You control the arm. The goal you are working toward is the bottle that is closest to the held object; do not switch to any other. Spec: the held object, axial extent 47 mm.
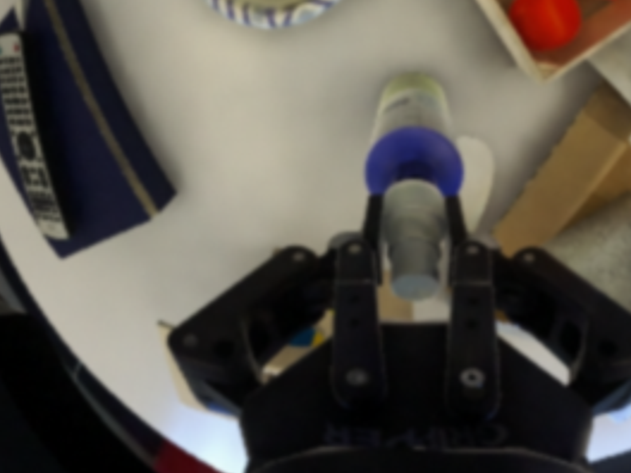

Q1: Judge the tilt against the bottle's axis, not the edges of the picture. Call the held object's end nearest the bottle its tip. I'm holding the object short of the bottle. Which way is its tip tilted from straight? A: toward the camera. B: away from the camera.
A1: A

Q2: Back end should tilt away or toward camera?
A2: toward

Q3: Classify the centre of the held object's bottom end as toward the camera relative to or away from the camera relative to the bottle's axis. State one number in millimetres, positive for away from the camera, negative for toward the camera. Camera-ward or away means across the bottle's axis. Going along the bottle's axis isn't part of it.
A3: -2
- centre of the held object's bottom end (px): (413, 203)
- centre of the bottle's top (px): (413, 193)
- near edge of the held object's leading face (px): (412, 178)
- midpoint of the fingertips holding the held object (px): (413, 212)
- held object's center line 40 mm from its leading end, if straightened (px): (414, 260)
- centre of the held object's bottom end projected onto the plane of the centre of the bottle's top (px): (412, 189)
